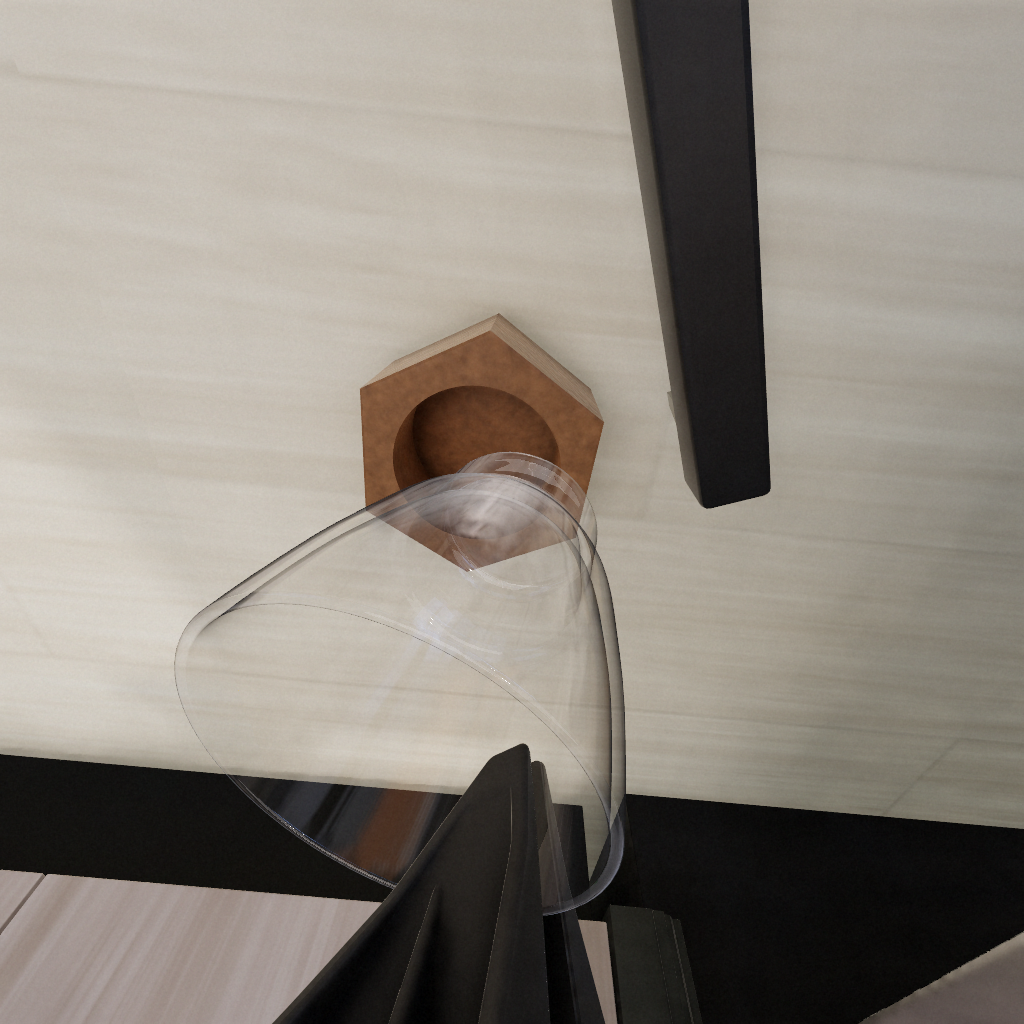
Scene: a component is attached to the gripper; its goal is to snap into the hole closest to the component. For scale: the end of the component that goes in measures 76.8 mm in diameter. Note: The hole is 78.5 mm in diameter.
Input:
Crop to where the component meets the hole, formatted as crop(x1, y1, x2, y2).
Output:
crop(190, 310, 820, 940)
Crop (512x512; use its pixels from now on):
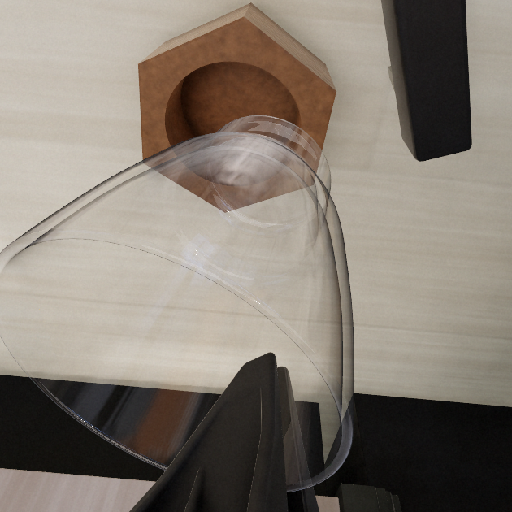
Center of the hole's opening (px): (233, 129)
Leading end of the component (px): (266, 174)
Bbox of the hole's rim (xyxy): [164, 61, 301, 186]
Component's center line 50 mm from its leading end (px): (230, 242)
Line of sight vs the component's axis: 34°
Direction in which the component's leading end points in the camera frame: [0.27, -0.47, 0.84]
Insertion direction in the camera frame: [0.04, -0.51, 0.86]
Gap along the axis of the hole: 41.4 mm
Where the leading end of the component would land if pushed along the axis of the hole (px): (268, 136)
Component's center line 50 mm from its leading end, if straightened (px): (262, 248)

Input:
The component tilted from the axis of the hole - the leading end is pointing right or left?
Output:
Right

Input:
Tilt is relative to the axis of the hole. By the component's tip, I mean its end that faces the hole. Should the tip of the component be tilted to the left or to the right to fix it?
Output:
The tip should be tilted to the left.
